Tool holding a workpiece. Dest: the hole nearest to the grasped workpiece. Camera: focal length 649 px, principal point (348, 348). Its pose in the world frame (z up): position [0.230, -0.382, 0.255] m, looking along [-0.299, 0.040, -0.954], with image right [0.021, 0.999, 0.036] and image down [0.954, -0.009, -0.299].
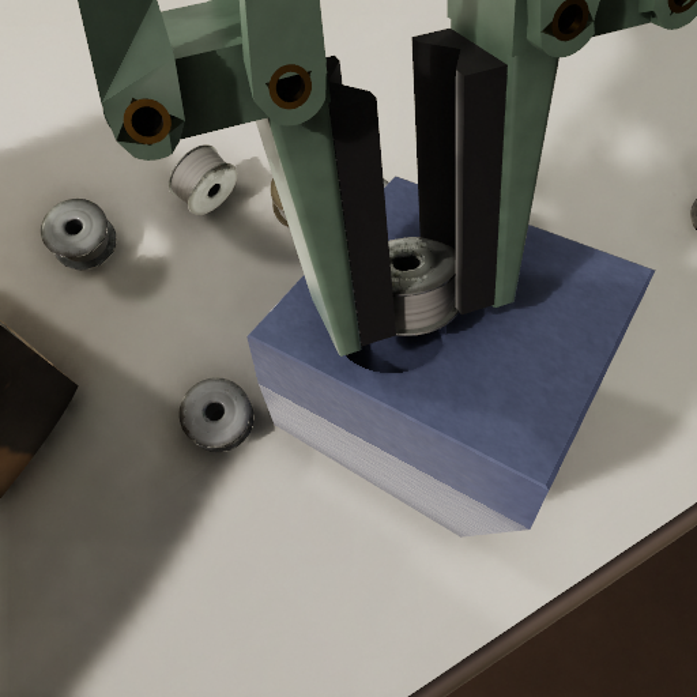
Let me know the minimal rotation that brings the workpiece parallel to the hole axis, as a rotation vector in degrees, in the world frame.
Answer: [-6, 13, -1]
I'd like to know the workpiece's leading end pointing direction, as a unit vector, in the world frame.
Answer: [0.55, 0.16, -0.82]
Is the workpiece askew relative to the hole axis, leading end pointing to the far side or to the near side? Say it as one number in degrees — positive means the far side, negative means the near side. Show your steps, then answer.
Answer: If it were straight, the workpiece would be seen about 42° from end-on
It's seen about 54° from end-on
Its rear end leans 54 - 42 = 12° to the far side, so its leading end points to the near side
Final answer: -12
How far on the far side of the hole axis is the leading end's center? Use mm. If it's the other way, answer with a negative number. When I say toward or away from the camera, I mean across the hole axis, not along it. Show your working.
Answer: Leading end at (411, 307), hole at (390, 327)
Gap along the axis ≈ 4.5 mm
Pushed straight in, it lands at (410, 320)
Its miss has a component of 7.9 px to the far side
Scale that way ≈ 3.41 px/mm
Offset = 7.9 / 3.41 = 2.3 mm
Final answer: +2.3
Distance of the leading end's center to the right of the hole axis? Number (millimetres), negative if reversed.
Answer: +4.5
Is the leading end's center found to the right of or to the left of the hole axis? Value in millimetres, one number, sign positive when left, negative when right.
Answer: -4.5
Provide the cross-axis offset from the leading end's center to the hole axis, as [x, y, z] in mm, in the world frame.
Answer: [1.7, -4.7, 0.4]
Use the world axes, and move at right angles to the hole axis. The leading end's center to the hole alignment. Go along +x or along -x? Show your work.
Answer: Move right ≈ -4.5 mm, along [0.09, 0.99, 0.09]
Move to the far side ≈ -2.3 mm, along [-0.93, 0.12, -0.34]
x: -4.5 × 0.09 + -2.3 × -0.93 = 1.7 mm
Final answer: +x
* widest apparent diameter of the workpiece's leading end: 100 px
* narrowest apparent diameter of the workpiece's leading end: 59 px
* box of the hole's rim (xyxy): [334, 286, 446, 373]
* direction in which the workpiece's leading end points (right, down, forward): [0.14, 0.77, 0.63]
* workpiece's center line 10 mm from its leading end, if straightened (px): (413, 275)
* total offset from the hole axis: 5.0 mm
